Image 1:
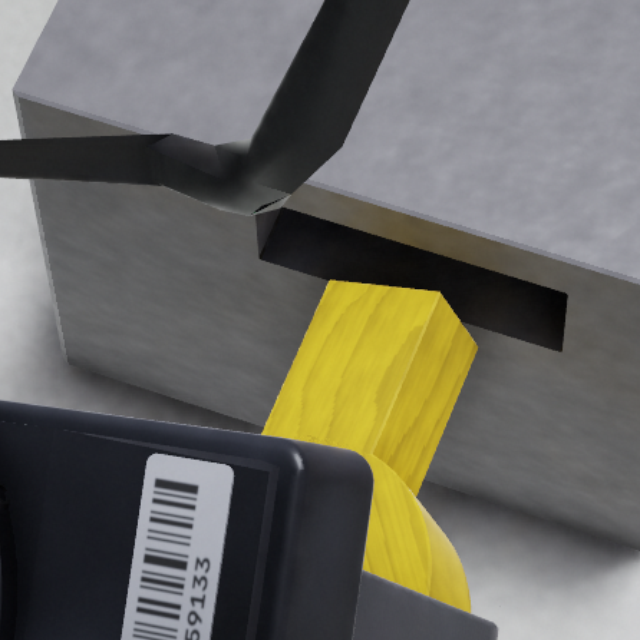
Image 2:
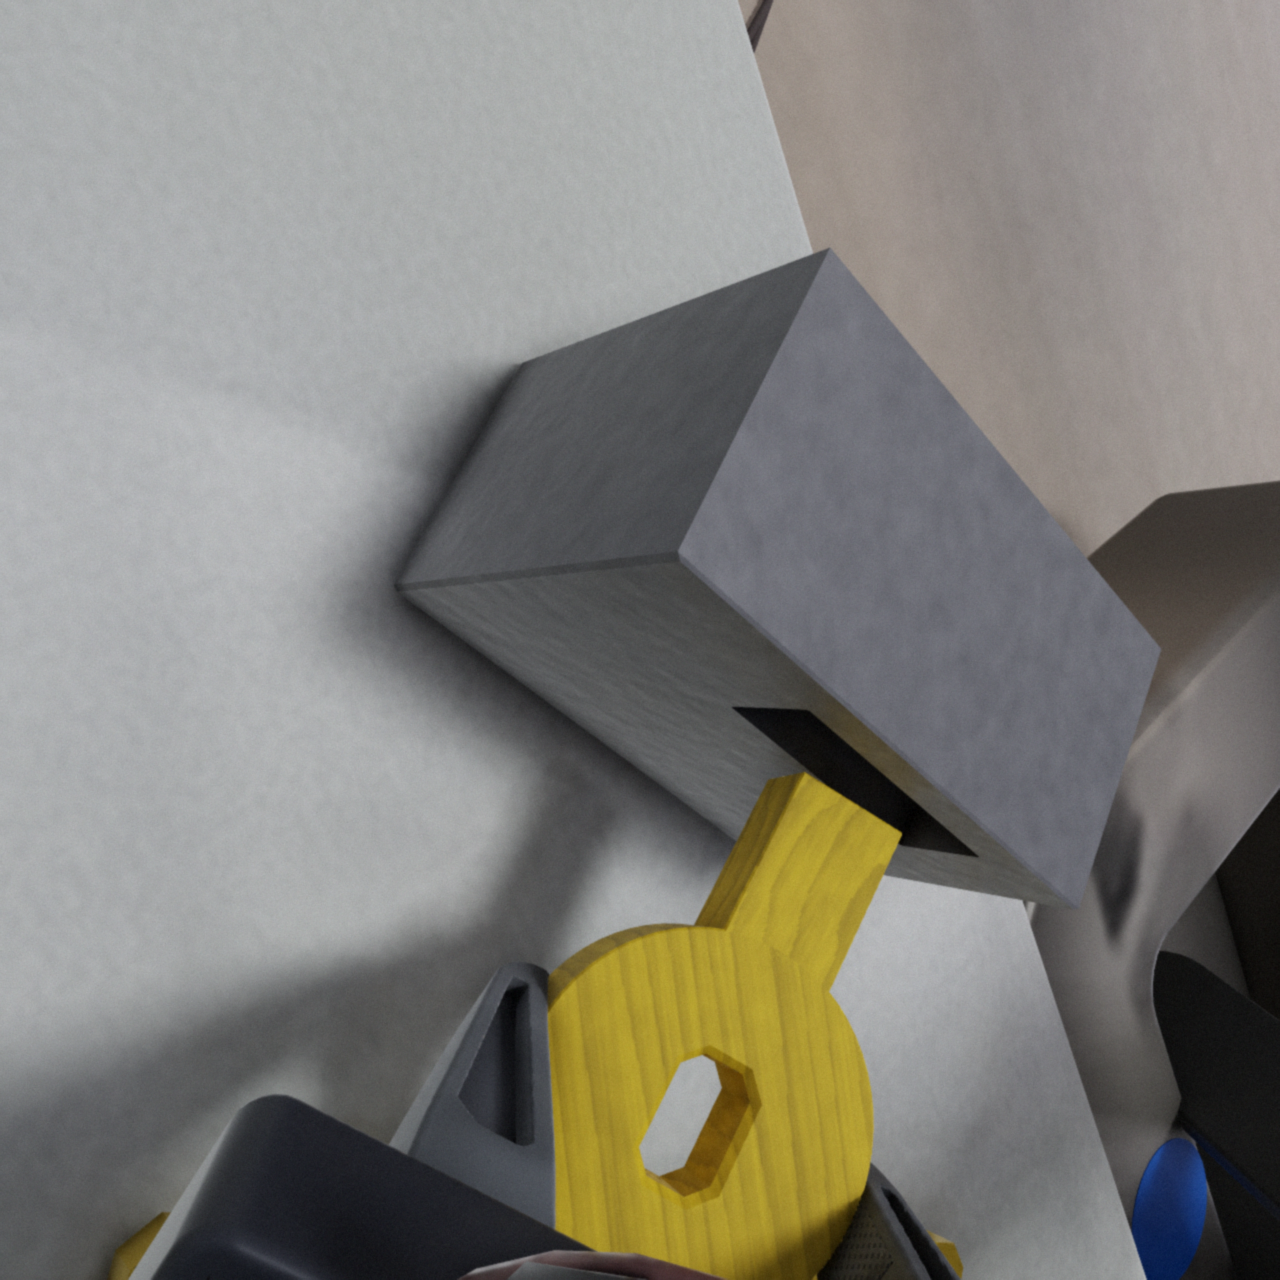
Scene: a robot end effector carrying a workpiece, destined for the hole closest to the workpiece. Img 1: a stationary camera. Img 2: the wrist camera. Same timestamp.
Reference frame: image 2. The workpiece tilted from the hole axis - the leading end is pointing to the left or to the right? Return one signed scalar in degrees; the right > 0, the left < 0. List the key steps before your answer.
Leading end at (833, 804)
50 mm back along its center line: (682, 1116)
If it were straight, that would be at (702, 1126)
The difference has a component of 22.6 px to the left
At about 7.35 px/mm, that's 22.6 / 7.35 = 3.1 mm
Its rear end leans asin(3.1 / 50) = 4° that way, so its leading end points to the right
=> 4
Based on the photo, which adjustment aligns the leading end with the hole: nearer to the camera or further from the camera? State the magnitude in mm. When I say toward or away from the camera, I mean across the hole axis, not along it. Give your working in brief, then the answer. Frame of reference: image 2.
Image 2: leading end at (833, 804), hole at (859, 784)
Image 1: leading end at (404, 312), hole at (409, 276)
Let g be the gap along the axis, d the offset away from image 2's camera, and s the offset to the right in image 2
s ≈ -2.3 mm
In image 2 it looks 4.4 mm out along the axis: 0.95 g + 0.31 d = 4.4
In image 1 it looks 1.3 mm across the axis (right is positive): 0.84 d + 0.54 s = 1.3
Solving: g = 3.6 mm, d = 3.0 mm
=> 3.0 mm nearer
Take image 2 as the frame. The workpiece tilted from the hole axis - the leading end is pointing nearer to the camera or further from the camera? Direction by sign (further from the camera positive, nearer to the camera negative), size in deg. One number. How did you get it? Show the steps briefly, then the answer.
If it were straight, the workpiece would be seen about 73° from end-on
It's seen about 75° from end-on
Its rear end leans 75 - 73 = 2° further from the camera, so its leading end points nearer to the camera
=> -2
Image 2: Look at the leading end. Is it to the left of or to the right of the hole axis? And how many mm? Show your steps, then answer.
Leading end at (833, 804), hole at (859, 784)
Gap along the axis ≈ 3.6 mm
Pushed straight in, it lands at (842, 784)
Its miss has a component of 15.5 px to the left
Scale that way ≈ 6.72 px/mm
Offset = 15.5 / 6.72 = 2.3 mm
=> 2.3 mm left
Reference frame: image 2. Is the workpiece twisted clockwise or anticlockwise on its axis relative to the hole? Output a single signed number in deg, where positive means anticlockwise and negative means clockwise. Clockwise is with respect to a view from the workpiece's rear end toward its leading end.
24
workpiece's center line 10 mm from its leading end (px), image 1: (378, 373)
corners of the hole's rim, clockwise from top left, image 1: (254, 198), (568, 293), (562, 352), (258, 259)
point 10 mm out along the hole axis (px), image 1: (384, 335)
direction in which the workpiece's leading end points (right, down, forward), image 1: [0.37, -0.85, 0.39]
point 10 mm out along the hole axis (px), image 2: (834, 843)
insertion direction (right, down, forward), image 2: [0.42, -0.84, 0.34]
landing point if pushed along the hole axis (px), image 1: (413, 291)
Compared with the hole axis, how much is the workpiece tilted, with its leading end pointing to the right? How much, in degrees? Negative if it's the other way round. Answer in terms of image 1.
0
